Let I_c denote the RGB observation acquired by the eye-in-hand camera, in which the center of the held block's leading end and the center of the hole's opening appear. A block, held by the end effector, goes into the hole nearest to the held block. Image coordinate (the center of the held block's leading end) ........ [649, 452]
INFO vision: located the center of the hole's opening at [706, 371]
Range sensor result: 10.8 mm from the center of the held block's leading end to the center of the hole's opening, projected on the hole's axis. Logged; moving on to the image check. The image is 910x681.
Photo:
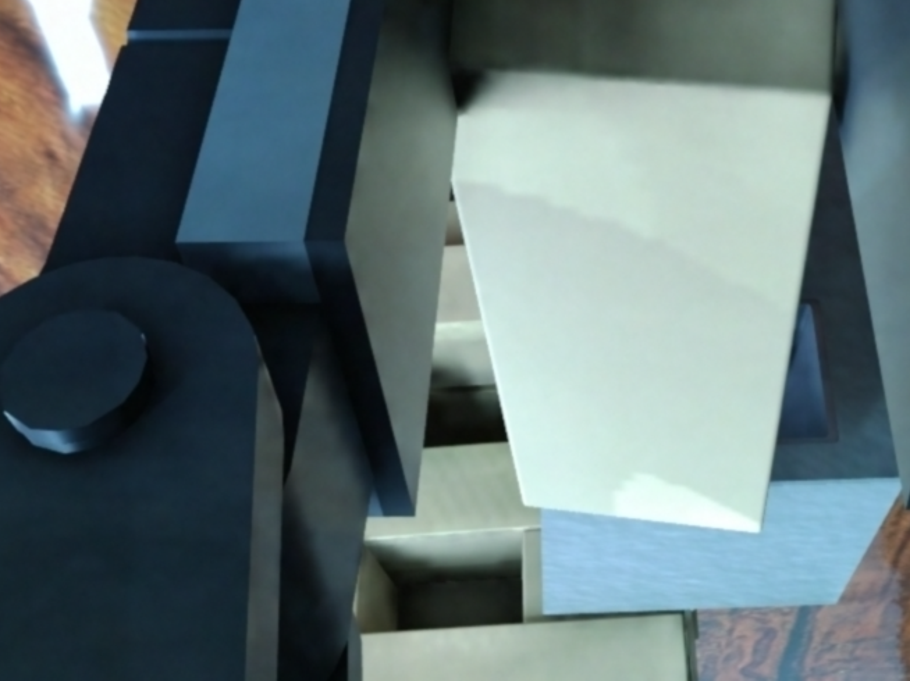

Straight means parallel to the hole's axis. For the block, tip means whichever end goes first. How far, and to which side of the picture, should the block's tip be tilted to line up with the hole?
4° to the left

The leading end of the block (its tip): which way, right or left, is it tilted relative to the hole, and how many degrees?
Right, 4°

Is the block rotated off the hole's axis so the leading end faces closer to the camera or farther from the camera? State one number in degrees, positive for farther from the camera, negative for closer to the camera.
0

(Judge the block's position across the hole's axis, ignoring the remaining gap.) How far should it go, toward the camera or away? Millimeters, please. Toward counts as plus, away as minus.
-15.5 mm

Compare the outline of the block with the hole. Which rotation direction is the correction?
Counterclockwise
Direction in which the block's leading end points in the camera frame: [0.04, 0.57, 0.82]
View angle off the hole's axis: 25°
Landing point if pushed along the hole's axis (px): [643, 488]
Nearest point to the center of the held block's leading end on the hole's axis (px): [714, 330]
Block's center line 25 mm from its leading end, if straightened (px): [664, 349]
